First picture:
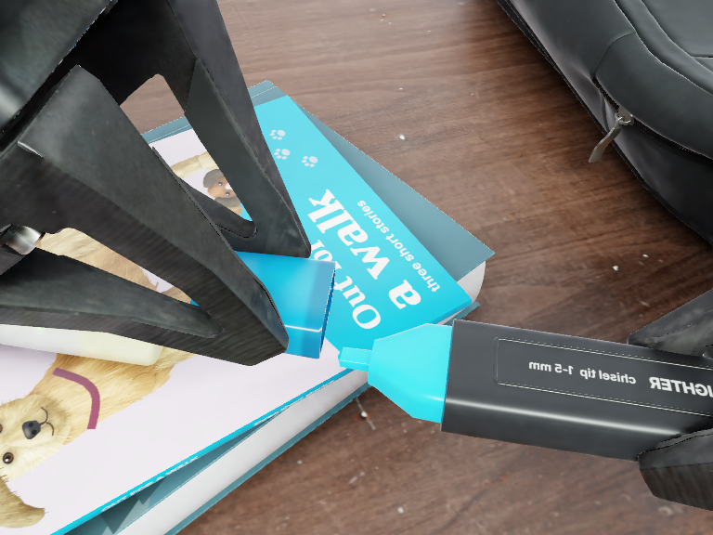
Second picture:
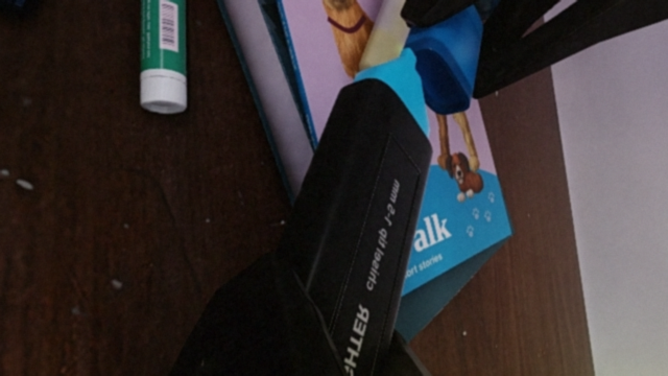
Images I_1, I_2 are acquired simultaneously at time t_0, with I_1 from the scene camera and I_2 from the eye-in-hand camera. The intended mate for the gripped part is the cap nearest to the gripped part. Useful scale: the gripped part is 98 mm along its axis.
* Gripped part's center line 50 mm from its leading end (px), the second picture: (359, 218)
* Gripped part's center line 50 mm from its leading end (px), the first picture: (558, 389)
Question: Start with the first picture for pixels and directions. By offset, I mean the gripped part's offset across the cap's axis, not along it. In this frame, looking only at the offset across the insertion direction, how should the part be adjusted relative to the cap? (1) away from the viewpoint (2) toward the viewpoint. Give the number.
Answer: 1
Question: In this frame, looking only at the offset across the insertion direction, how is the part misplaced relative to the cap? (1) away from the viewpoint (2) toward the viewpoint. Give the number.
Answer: 2
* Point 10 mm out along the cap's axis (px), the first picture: (367, 314)
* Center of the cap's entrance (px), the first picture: (327, 308)
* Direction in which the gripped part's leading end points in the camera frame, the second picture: [0.29, -0.81, 0.51]
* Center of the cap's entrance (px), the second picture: (435, 84)
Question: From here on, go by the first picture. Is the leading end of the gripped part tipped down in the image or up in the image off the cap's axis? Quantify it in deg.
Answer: 0°
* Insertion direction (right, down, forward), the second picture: [0.31, -0.86, 0.41]
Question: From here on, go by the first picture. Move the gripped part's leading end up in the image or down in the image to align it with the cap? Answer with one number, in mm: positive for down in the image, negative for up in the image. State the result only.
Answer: -10.9
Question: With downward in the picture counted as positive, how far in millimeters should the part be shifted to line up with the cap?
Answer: -10.9 mm
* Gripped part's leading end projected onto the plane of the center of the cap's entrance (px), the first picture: (317, 353)
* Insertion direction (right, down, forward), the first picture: [-0.99, -0.14, 0.02]
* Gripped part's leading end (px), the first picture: (337, 356)
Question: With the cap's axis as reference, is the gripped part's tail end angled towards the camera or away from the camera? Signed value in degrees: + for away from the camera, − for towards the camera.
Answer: -6
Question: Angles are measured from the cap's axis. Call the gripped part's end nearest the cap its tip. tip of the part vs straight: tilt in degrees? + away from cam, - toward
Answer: +6°
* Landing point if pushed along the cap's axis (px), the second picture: (413, 40)
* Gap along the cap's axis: 4.5 mm
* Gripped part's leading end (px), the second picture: (409, 53)
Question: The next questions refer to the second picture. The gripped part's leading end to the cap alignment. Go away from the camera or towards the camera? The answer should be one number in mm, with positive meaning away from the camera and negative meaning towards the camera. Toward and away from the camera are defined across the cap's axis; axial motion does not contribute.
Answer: 14.1
